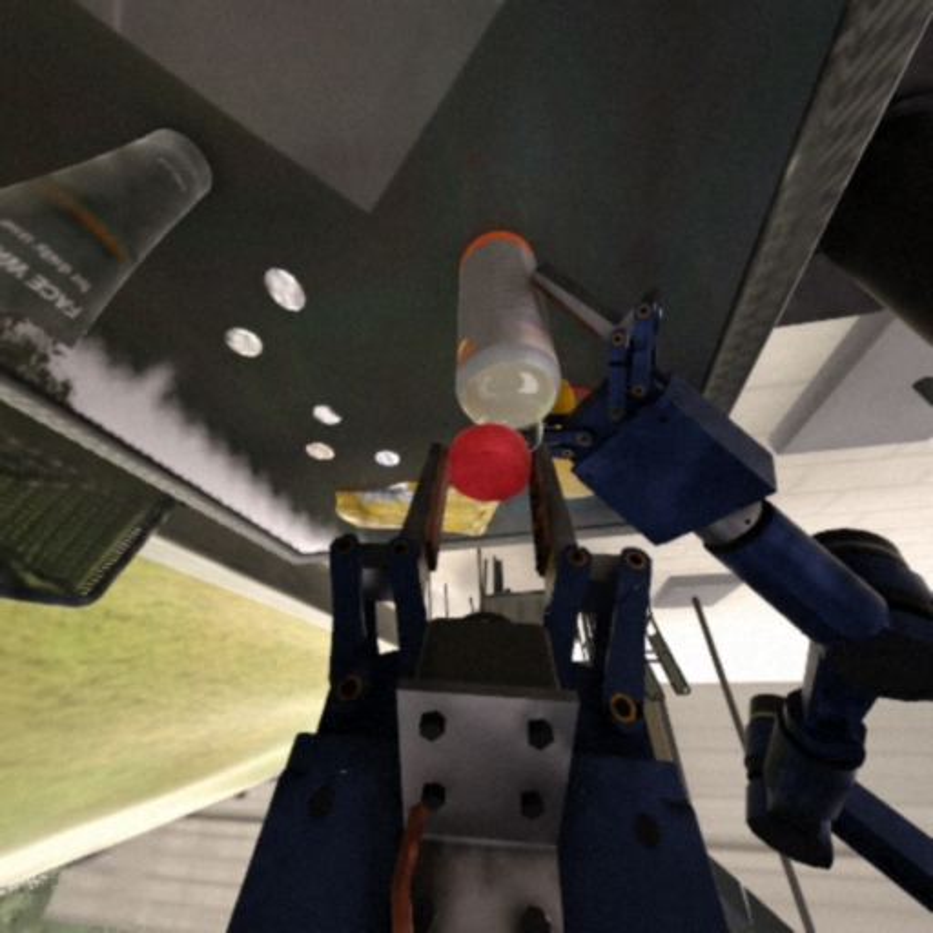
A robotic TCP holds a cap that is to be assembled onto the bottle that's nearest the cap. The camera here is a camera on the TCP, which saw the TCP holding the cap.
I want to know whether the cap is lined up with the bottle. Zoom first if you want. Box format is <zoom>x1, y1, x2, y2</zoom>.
<zoom>360, 370, 570, 580</zoom>
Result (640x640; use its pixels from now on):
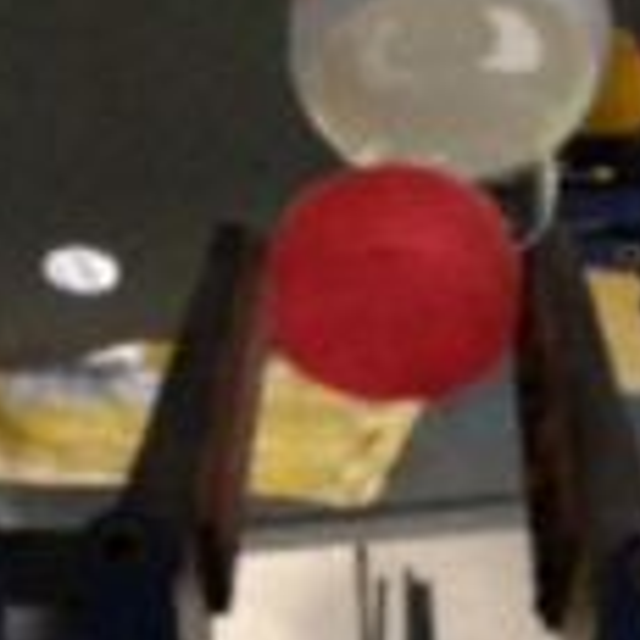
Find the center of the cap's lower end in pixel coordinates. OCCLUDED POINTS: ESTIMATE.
(393, 247)
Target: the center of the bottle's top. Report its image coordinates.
(463, 212)
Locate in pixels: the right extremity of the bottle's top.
(553, 205)
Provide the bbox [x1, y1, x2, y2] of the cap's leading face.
[277, 157, 511, 324]
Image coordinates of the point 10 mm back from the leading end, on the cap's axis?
(391, 293)
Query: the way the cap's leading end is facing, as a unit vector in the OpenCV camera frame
[0.06, -0.73, 0.68]
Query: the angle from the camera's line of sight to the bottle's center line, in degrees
51 deg
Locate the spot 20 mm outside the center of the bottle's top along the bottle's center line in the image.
(471, 310)
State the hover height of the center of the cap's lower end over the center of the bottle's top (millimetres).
10.2 mm
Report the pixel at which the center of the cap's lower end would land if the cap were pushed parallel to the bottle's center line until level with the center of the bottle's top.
(391, 198)
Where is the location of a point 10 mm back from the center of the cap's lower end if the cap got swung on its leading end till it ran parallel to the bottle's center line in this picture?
(395, 298)
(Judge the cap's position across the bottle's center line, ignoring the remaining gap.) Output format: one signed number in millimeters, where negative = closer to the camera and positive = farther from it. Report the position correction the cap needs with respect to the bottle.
4.9
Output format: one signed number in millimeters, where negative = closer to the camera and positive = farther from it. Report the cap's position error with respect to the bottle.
-4.9
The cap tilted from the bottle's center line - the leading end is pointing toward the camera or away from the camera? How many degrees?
Away, 8 deg
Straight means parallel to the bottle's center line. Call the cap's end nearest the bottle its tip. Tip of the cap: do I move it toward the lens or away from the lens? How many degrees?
Toward the lens, 8°
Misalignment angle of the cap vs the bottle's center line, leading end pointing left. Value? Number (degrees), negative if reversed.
-2
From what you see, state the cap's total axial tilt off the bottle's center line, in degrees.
8 deg
